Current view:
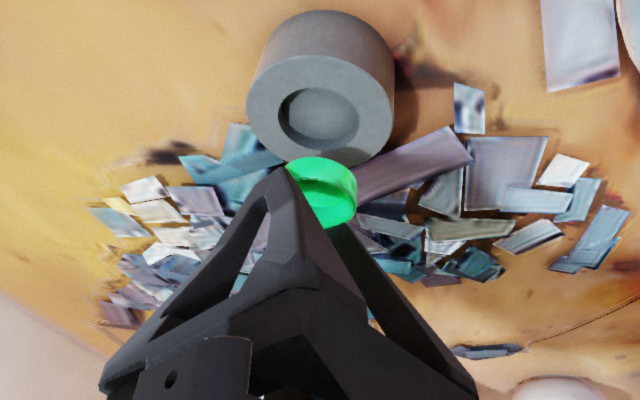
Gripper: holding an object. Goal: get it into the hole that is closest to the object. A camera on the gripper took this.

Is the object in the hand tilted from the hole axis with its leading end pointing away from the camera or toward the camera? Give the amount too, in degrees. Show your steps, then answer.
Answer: If it were straight, the object would be seen about 50° from end-on
It's seen about 50° from end-on
Its rear end leans 50 - 50 = 0°
Answer: 0 deg

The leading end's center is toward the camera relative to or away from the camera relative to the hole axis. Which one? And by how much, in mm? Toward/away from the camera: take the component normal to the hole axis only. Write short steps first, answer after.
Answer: Leading end at [318, 182], hole at [318, 121]
Gap along the axis ≈ 20.0 mm
Pushed straight in, it lands at [324, 144]
Its miss has a component of 22.0 px away from the camera
Scale that way ≈ 1.87 px/mm
Offset = 22.0 / 1.87 = 11.8 mm
Answer: away, 11.8 mm

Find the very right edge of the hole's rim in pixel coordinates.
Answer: [358, 128]

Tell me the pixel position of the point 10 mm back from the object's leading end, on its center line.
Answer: [314, 203]

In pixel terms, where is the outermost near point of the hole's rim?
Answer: [323, 88]

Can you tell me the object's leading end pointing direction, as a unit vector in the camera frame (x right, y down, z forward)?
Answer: [0.12, -0.78, 0.61]

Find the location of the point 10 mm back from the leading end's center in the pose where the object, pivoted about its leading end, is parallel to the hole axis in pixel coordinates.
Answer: [314, 203]
